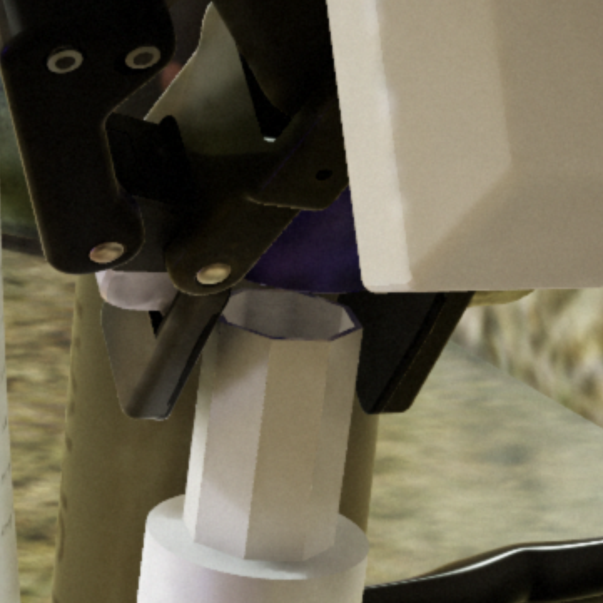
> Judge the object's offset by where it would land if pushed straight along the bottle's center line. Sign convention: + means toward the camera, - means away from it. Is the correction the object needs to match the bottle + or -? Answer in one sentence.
The correction is +.
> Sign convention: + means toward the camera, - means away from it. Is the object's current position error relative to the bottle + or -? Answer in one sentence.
The error is -.
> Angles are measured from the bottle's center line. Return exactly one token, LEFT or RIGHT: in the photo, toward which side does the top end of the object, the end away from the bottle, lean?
RIGHT
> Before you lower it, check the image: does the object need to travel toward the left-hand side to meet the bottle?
No
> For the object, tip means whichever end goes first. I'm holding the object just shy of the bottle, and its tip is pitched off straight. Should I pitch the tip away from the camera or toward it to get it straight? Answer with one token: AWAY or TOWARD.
TOWARD
